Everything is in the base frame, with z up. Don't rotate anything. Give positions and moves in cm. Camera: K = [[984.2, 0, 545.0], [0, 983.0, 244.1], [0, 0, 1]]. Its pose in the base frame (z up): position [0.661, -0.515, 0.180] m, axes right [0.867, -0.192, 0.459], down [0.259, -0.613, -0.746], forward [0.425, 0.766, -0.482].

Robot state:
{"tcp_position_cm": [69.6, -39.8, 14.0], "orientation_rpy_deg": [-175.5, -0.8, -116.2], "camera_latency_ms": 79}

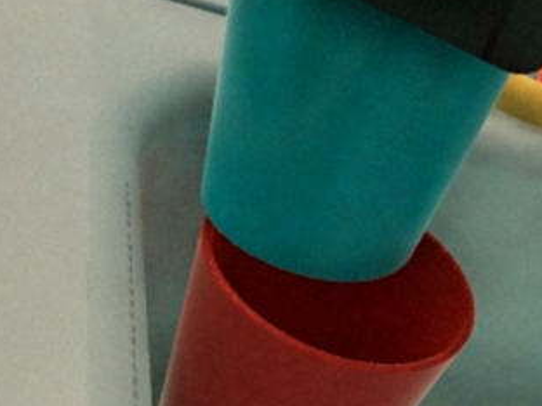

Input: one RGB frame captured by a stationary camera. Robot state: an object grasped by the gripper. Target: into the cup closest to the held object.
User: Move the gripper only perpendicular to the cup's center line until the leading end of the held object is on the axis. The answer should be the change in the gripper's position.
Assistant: [0.7, -0.4, 0.0]
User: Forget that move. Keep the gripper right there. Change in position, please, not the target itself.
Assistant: [0.0, 0.0, 0.0]
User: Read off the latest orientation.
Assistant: [-175.5, -0.8, -116.2]
